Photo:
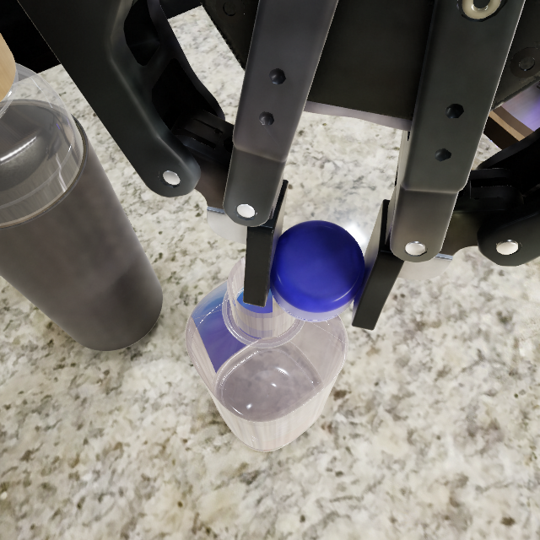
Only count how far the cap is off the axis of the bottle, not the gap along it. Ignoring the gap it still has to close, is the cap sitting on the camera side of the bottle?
No
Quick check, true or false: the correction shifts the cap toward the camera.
True
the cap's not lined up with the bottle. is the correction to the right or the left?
to the left
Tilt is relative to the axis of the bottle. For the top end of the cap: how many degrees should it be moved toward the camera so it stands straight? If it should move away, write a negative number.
-13°
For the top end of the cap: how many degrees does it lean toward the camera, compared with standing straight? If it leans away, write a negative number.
+13°
